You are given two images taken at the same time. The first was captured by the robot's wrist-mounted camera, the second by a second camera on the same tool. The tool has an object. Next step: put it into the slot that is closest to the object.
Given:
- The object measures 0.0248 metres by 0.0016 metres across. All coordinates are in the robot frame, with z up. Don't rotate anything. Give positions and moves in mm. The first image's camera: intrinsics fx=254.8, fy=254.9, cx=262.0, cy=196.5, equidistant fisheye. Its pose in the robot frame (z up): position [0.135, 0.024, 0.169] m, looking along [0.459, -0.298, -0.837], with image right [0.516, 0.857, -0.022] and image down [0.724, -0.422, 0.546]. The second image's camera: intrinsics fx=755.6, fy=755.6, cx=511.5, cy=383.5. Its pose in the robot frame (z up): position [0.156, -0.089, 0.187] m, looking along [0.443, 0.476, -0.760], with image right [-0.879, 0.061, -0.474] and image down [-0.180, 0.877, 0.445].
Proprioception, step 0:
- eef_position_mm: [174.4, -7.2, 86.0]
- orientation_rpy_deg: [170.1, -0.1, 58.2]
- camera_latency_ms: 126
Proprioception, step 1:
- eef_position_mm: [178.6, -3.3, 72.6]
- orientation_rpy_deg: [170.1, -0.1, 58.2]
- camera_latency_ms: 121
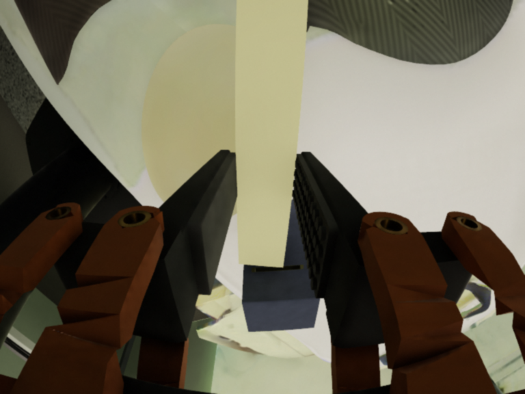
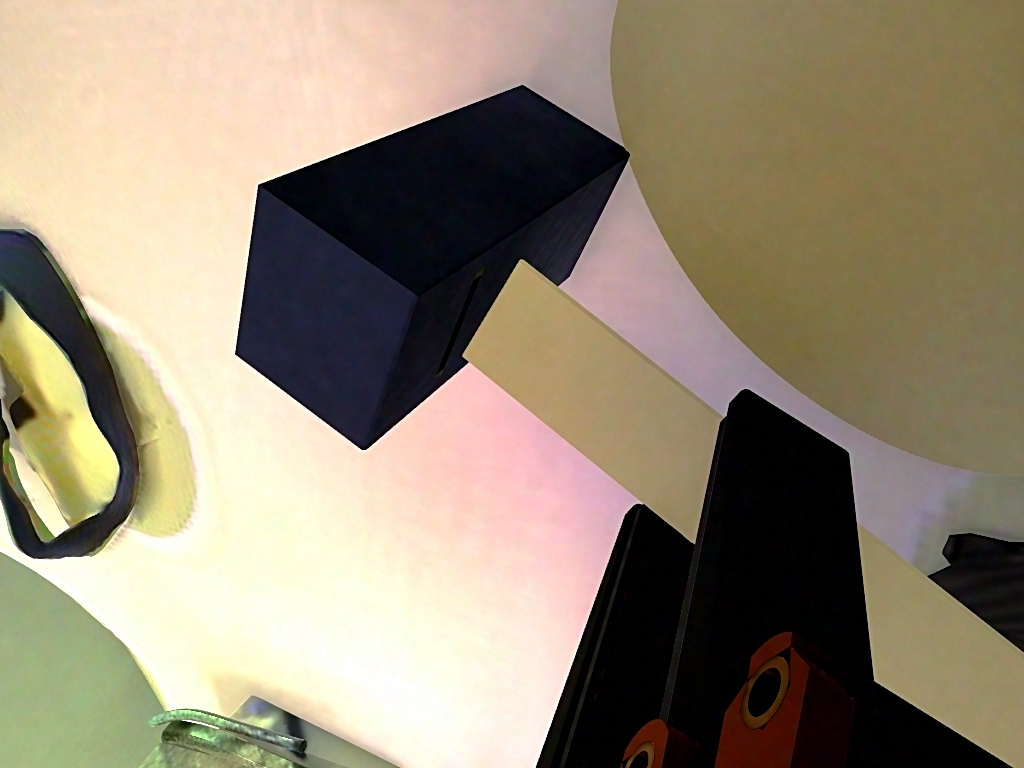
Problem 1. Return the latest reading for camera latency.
121 ms
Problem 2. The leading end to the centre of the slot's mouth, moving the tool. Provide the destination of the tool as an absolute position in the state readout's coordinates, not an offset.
[187.6, 2.5, 70.9]
